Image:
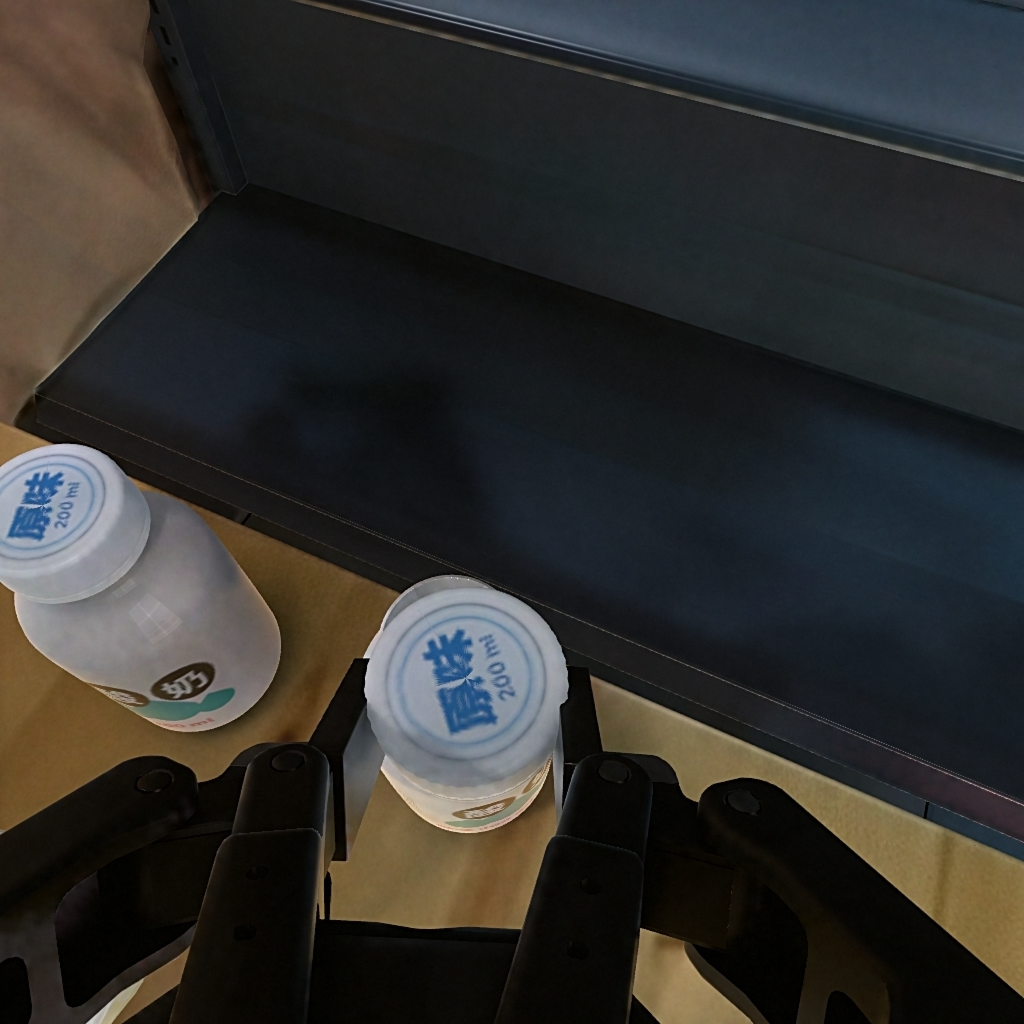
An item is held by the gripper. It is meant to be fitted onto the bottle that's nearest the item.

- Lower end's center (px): (470, 701)
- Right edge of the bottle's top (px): (519, 625)
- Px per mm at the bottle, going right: 4.3
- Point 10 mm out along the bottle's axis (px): (446, 624)
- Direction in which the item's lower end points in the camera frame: [0.01, 0.49, 0.87]
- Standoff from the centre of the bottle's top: 10.2 mm
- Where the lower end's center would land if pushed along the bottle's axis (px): (472, 714)
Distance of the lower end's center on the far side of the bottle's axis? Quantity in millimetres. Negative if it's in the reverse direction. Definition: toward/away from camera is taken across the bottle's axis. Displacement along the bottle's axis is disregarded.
-18.2
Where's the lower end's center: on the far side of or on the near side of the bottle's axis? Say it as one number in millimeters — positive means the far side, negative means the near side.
-18.2
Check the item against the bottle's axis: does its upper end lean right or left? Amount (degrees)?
0 degrees
